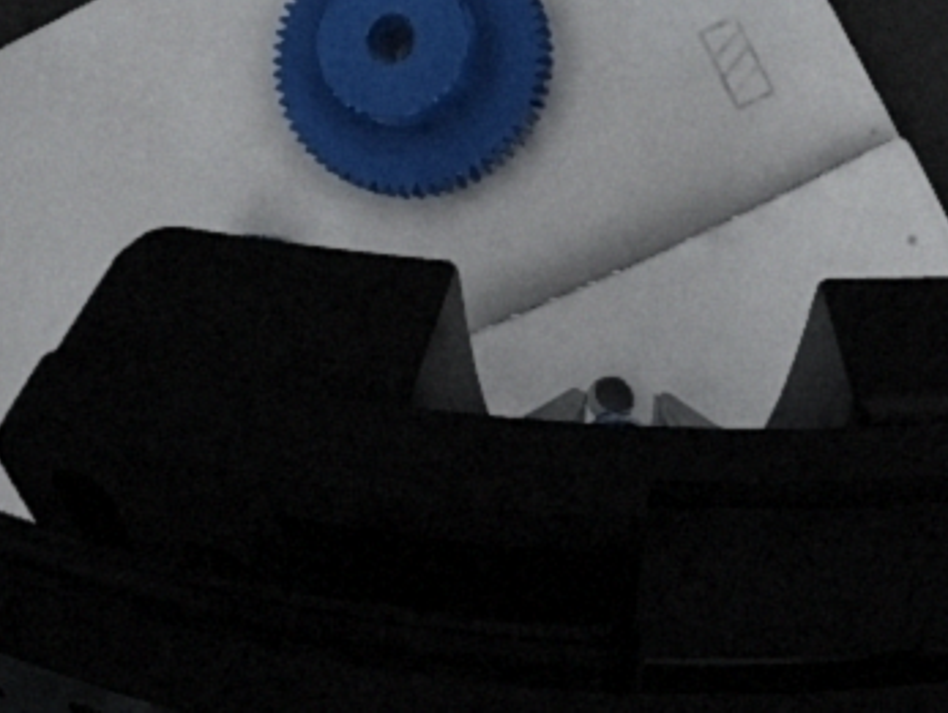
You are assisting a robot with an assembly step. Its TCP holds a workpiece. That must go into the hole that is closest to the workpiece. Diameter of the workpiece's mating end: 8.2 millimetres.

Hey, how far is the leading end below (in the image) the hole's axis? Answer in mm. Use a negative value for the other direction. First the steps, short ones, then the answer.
Leading end at (612, 430), hole at (609, 399)
Gap along the axis ≈ 9.5 mm
Pushed straight in, it lands at (616, 423)
Its miss has a component of 24.4 px down in the image
Scale that way ≈ 4.92 px/mm
Offset = 24.4 / 4.92 = 5.0 mm
So: +5.0
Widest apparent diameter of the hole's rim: 46 px
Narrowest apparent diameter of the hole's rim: 44 px
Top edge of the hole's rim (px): (610, 376)
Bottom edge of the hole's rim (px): (609, 421)
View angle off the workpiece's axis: 9 degrees
